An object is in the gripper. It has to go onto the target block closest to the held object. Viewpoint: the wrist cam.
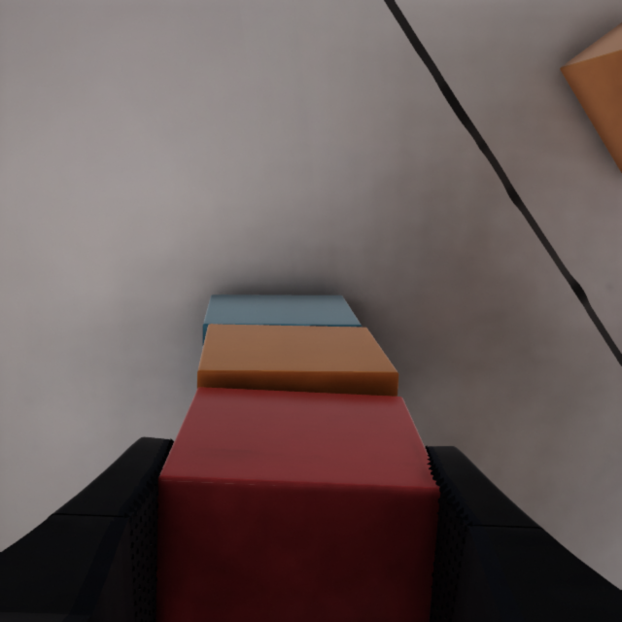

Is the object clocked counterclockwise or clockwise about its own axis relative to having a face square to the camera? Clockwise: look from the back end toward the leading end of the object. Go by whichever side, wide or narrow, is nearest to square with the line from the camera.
Clockwise
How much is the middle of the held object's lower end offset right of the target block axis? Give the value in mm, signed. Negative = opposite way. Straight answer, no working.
-0.6
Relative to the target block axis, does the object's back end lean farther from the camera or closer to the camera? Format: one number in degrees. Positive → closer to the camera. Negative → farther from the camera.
0
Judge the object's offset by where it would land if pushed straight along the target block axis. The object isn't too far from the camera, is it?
Yes, it is.
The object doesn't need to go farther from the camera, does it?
No, it doesn't.
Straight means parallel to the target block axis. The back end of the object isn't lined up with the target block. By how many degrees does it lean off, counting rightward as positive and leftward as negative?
-4°
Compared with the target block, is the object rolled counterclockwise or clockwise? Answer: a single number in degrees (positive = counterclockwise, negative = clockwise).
-1
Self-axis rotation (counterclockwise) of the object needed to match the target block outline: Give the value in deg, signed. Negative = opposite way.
1
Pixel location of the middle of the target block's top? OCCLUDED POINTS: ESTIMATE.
(295, 466)
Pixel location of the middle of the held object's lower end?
(295, 486)
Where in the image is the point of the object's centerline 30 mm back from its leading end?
(295, 573)
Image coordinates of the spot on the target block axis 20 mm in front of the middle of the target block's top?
(302, 515)
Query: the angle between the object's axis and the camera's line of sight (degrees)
26°
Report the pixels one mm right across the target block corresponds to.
5.0
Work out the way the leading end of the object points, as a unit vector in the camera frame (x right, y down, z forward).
[-0.02, -0.21, 0.98]
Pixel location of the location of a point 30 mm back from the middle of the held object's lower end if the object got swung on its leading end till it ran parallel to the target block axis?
(307, 573)
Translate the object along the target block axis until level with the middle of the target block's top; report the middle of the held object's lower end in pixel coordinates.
(294, 480)
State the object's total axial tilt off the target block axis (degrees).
4°
